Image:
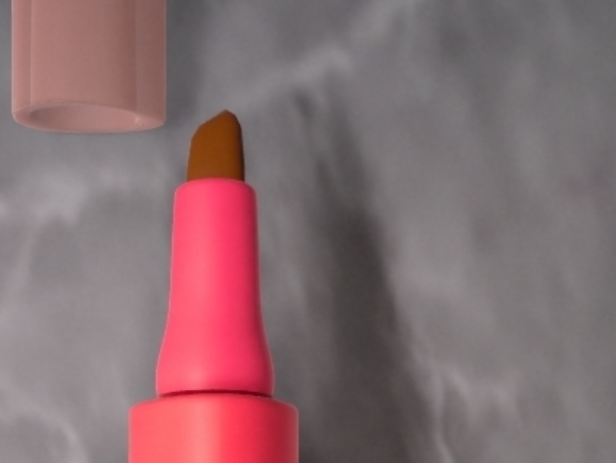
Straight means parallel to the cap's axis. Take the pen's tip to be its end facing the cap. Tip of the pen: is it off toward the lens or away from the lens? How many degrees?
Away from the lens, 10°
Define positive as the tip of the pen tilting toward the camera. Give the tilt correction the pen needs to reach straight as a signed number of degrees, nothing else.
10
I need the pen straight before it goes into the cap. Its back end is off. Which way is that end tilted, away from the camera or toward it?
Toward the camera.
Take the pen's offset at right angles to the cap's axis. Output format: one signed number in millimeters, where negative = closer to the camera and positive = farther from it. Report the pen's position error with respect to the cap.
-14
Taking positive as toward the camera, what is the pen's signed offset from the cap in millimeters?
+14 mm
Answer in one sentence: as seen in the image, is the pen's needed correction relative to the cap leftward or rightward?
Its needed correction is leftward.
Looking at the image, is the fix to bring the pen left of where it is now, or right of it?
The fix is to bring it left.
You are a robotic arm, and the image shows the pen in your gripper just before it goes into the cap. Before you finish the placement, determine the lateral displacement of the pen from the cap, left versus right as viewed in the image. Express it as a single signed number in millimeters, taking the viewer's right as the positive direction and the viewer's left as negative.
+13 mm
